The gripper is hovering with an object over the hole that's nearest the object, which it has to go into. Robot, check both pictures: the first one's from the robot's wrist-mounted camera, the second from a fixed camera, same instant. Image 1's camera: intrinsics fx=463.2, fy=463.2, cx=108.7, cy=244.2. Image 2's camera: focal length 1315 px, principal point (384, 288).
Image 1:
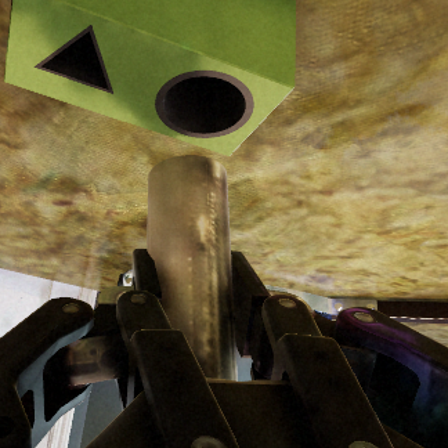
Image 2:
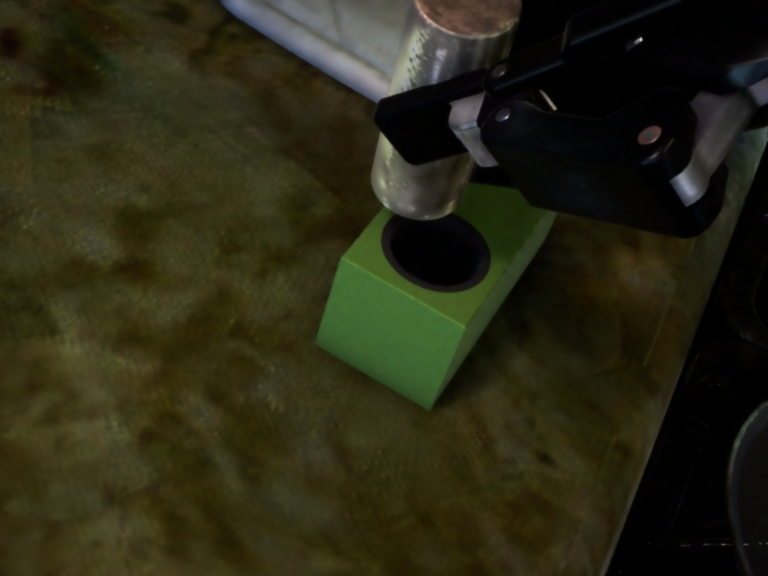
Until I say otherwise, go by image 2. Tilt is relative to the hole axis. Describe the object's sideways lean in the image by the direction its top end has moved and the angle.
Left, 3°
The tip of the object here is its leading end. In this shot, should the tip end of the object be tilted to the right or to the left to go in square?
It should be tilted to the left.
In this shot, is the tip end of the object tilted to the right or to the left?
It's tilted to the right.
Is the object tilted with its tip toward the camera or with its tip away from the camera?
It's tilted 8° with its tip away from the camera.
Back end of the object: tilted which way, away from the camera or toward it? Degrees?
Toward the camera, 8°
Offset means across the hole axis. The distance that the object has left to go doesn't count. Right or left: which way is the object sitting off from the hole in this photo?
left
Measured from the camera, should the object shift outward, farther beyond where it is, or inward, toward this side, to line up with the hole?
Inward
